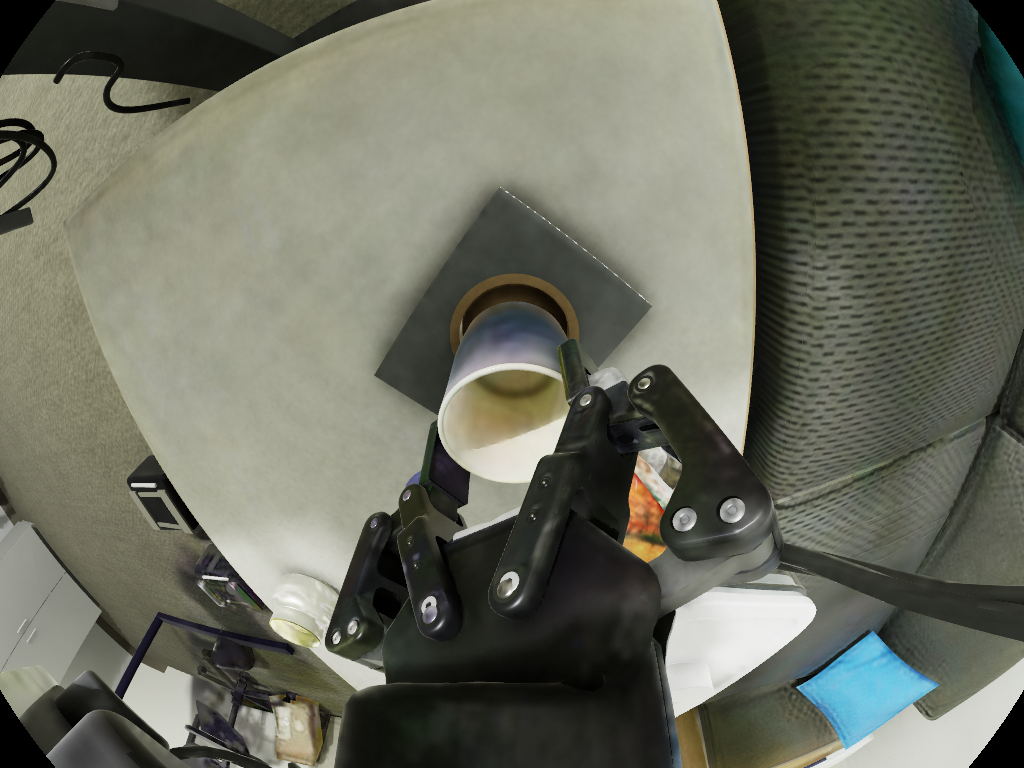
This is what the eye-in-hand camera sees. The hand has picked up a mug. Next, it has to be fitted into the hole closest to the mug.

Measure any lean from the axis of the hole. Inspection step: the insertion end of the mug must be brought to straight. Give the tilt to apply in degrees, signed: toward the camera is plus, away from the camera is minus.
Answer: -7°

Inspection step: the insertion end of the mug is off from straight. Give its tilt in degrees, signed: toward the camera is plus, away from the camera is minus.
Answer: 7°

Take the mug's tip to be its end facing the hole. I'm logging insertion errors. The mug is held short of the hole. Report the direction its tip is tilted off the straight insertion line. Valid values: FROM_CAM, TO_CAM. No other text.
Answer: TO_CAM
